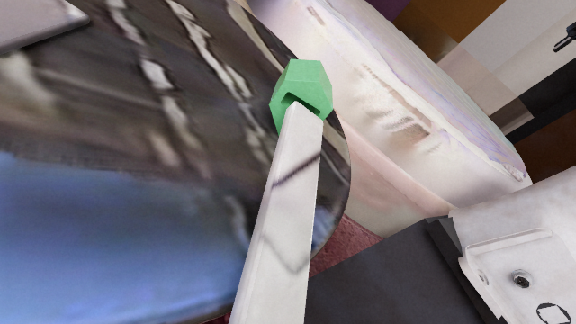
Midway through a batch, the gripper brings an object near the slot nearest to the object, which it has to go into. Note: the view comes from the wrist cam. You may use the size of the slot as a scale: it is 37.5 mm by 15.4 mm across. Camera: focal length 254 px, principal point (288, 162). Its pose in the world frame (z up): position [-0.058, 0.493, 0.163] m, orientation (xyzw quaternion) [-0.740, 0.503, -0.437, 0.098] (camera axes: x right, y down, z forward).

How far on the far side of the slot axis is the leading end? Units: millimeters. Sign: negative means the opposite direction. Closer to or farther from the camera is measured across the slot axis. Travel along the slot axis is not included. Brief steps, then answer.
Leading end at (305, 114), slot at (300, 107)
Gap along the axis ≈ 4.5 mm
Pushed straight in, it lands at (305, 112)
Its miss has a component of 3.7 px further from the camera
Scale that way ≈ 0.93 px/mm
Offset = 3.7 / 0.93 = 4.0 mm
=> 4.0

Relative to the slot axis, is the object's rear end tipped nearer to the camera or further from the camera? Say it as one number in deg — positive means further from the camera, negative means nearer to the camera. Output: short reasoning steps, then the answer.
Leading end at (305, 114)
50 mm back along its center line: (298, 151)
If it were straight, that would be at (301, 146)
The difference has a component of 5.2 px further from the camera
At about 0.97 px/mm, that's 5.2 / 0.97 = 5.4 mm
Its rear end leans asin(5.4 / 50) = 6° that way, so its leading end points nearer to the camera
=> 6

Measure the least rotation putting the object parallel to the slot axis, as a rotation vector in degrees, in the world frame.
[0, 6, -1]

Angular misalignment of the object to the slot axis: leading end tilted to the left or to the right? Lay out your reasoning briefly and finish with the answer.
Leading end at (305, 114)
50 mm back along its center line: (298, 151)
If it were straight, that would be at (301, 146)
The difference has a component of 2.2 px to the left
At about 1.25 px/mm, that's 2.2 / 1.25 = 1.8 mm
Its rear end leans asin(1.8 / 50) = 2° that way, so its leading end points to the right
=> Right

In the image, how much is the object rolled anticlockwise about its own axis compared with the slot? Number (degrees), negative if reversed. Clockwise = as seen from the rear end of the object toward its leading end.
-8

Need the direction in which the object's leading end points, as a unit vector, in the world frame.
[0.99, 0.02, 0.11]

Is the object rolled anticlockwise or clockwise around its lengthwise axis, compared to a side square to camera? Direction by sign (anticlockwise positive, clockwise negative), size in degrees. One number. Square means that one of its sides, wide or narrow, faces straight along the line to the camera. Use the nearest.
-32
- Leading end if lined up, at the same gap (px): (300, 109)
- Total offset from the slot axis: 6.8 mm
